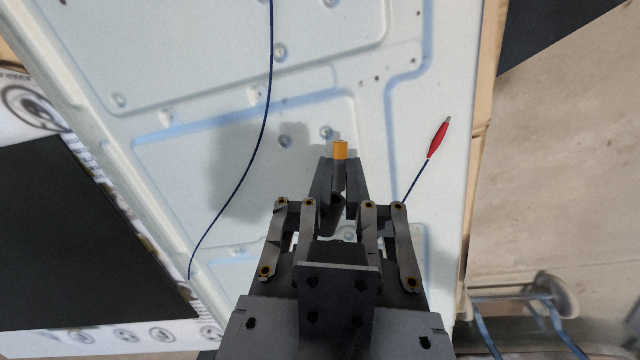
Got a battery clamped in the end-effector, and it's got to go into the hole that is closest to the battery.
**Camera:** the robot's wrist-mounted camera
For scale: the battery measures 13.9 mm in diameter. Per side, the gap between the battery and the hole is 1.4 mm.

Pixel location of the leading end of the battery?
(338, 190)
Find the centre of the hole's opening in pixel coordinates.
(333, 197)
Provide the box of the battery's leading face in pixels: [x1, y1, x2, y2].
[331, 187, 345, 192]
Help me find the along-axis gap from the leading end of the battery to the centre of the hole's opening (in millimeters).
5 mm
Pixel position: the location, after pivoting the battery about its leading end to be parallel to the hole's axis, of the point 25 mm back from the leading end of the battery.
(346, 168)
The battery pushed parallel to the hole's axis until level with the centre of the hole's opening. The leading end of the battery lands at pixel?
(337, 193)
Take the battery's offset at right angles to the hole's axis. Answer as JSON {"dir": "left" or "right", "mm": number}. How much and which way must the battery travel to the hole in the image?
{"dir": "left", "mm": 2}
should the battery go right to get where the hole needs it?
no
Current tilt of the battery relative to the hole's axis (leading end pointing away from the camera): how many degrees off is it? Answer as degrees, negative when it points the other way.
-4
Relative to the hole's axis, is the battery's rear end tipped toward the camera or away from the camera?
Away
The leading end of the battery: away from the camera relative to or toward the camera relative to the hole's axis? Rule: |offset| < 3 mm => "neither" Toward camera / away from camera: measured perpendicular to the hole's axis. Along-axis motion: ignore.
Away
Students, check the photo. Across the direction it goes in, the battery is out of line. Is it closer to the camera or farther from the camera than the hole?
Farther
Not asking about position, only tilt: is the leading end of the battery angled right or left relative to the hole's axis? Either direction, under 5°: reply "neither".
Right
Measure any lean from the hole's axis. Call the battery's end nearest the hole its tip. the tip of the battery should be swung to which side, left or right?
left
